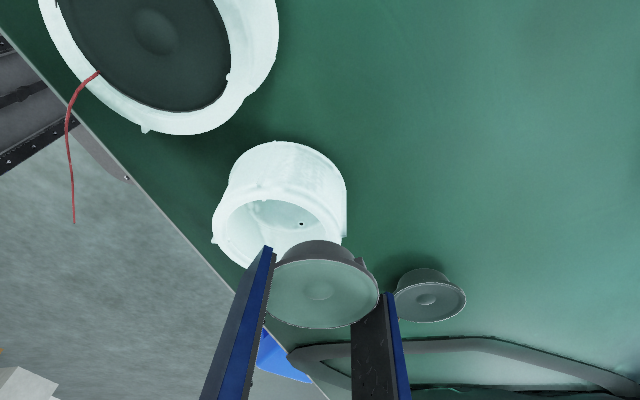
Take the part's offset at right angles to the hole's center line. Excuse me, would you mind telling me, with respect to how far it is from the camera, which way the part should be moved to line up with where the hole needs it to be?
Nearer the camera
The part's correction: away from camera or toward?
Toward the camera.
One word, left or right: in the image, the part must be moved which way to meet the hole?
left
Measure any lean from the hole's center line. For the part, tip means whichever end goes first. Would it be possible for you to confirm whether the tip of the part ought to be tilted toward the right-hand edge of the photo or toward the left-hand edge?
It ought to be tilted toward the right-hand edge.
